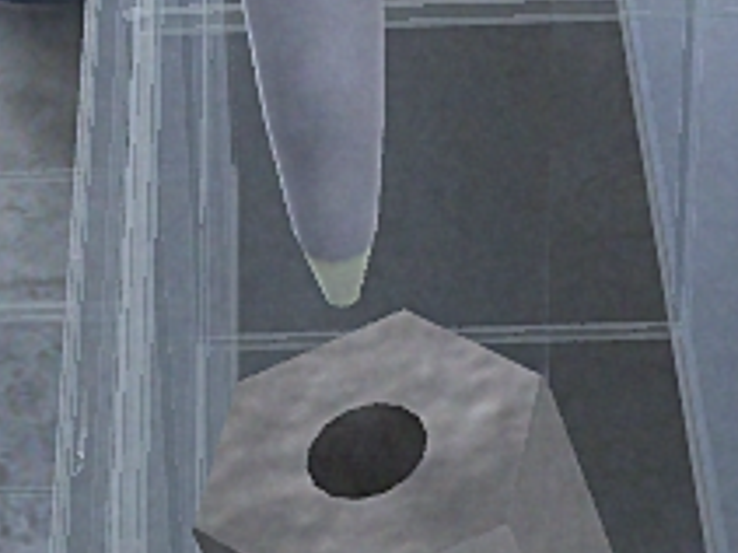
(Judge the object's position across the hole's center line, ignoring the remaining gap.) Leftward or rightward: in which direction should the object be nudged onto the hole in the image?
Leftward
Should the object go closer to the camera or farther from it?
Closer
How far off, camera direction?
4 mm too far from the camera.
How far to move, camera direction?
4 mm toward the camera.
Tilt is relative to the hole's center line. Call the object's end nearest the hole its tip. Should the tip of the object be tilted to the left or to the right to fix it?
The tip should be tilted to the right.
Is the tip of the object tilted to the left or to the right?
The tip is tilted to the left.
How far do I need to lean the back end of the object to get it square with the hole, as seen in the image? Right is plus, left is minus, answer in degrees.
-14°
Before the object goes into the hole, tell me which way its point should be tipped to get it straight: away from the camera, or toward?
Away
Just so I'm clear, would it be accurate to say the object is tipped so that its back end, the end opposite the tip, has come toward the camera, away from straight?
No
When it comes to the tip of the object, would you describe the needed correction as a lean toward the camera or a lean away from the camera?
Away
